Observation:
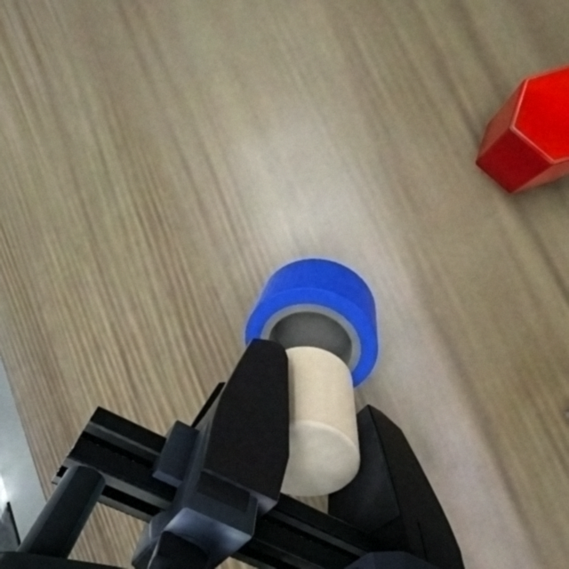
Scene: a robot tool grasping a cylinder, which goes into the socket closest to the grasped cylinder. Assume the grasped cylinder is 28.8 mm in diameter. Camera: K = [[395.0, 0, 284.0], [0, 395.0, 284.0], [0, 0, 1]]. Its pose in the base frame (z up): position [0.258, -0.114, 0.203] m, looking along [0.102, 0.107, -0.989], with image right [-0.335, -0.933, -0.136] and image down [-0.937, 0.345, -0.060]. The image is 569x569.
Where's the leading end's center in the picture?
[306, 381]
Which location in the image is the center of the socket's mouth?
[309, 347]
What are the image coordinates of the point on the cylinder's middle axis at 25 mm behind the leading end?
[303, 448]
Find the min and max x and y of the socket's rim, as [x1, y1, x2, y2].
[268, 311, 351, 380]
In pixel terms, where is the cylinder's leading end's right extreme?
[351, 387]
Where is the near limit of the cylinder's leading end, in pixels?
[313, 345]
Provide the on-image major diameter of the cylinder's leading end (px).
91 px
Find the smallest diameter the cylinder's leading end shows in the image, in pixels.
68 px
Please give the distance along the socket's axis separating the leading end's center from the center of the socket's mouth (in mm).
22.8 mm
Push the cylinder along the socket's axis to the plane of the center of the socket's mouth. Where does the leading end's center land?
[313, 339]
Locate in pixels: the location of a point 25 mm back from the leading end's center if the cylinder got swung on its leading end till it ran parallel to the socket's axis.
[294, 445]
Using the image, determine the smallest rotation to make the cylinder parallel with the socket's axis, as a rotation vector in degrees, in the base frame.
[-3, 3, -3]
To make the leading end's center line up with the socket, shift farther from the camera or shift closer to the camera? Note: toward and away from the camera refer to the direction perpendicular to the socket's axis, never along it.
farther
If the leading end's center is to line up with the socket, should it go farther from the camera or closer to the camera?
farther
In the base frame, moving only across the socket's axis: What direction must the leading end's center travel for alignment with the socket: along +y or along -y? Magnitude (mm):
+y, 2.6 mm
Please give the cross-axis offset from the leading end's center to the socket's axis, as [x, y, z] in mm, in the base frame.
[-2.2, 2.6, -1.9]
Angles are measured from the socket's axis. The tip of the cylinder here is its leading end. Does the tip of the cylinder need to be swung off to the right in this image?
Yes.
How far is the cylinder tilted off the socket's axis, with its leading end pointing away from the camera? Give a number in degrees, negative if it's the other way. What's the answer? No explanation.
-1
